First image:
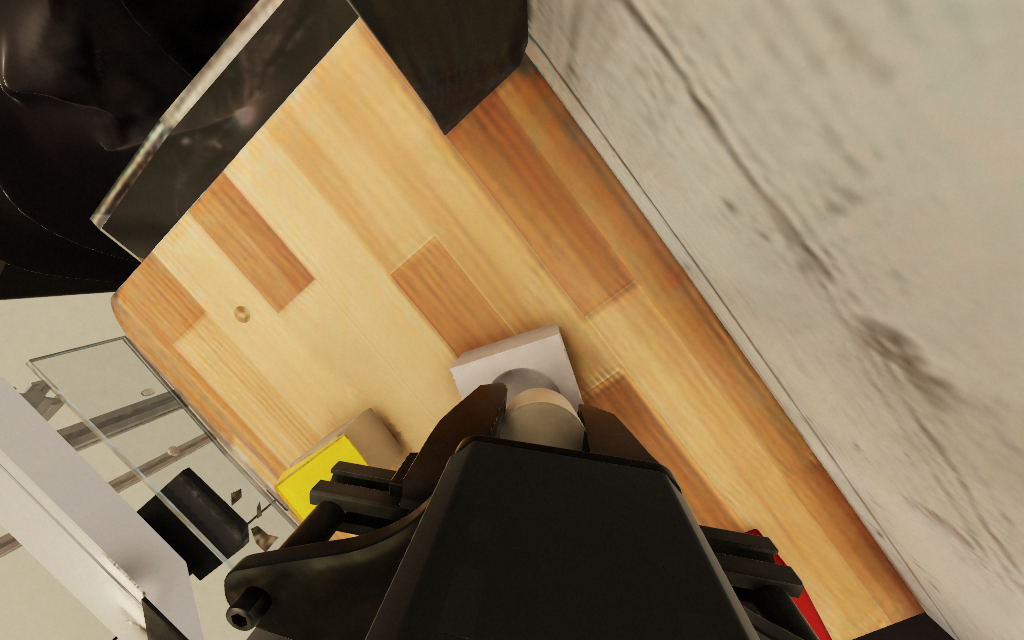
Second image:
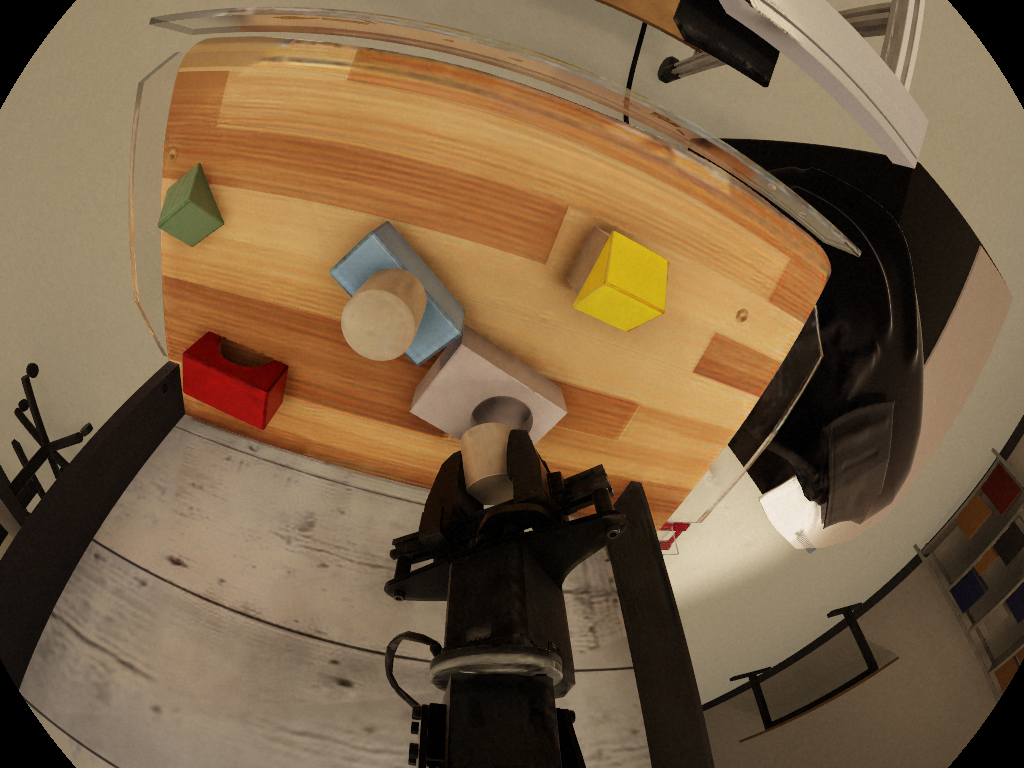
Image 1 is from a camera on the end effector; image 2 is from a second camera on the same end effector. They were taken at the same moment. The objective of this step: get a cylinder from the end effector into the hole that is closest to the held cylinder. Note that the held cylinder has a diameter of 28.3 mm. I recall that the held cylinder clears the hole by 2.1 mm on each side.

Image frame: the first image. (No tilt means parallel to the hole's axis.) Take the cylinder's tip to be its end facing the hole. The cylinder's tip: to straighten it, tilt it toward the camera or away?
Toward, by 15°.

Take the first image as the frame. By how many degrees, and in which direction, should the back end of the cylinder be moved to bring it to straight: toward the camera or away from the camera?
15°, away from the camera

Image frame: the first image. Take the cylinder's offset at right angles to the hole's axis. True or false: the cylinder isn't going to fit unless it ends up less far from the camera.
True

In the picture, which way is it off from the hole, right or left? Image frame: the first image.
right
